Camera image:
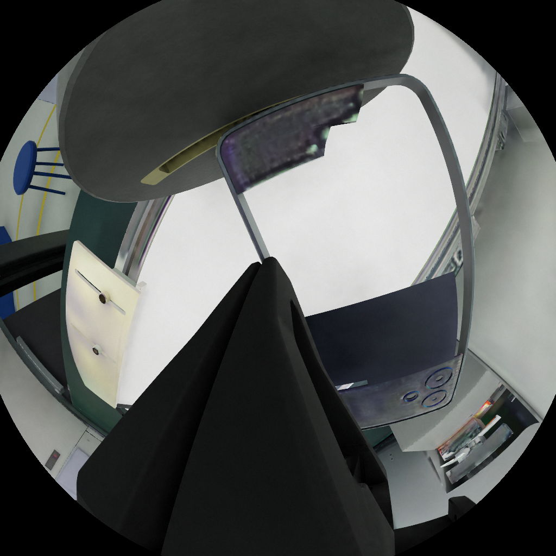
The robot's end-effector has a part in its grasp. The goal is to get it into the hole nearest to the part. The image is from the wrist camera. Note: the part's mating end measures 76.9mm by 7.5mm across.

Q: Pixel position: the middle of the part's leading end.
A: [315, 94]

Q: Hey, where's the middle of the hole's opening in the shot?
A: [256, 119]

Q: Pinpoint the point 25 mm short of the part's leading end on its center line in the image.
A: [348, 159]

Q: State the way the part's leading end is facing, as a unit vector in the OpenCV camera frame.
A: [-0.38, -0.88, -0.27]

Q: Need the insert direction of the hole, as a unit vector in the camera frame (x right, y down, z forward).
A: [-0.43, -0.86, -0.27]

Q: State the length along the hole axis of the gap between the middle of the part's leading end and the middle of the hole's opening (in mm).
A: 4.4

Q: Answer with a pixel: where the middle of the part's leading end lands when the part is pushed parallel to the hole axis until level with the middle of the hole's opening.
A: [309, 84]

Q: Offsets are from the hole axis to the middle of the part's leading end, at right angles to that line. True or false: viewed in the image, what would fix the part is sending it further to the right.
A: False

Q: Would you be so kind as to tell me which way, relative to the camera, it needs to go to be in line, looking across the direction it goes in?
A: Away from the camera

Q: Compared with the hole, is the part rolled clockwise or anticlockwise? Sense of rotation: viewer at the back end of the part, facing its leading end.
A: Anticlockwise

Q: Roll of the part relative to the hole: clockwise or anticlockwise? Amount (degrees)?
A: 14° anticlockwise

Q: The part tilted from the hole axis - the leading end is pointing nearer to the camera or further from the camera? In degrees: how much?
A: 1° further

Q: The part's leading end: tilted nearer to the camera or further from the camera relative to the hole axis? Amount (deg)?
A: 1° further

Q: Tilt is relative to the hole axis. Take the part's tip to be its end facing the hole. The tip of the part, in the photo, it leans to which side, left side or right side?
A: right
